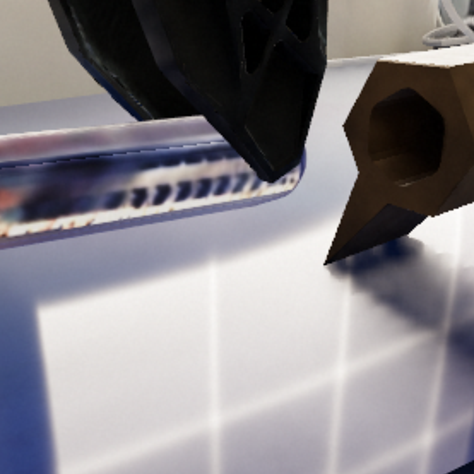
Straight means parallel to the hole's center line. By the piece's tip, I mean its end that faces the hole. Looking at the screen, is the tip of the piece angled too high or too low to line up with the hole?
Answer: Too low
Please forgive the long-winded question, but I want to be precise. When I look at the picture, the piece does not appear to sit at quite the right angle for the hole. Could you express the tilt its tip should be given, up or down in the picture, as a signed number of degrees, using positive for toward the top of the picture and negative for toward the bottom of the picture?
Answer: +4°
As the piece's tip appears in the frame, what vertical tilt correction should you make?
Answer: Tip tilted up
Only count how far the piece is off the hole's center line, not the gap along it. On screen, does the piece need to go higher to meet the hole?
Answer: No
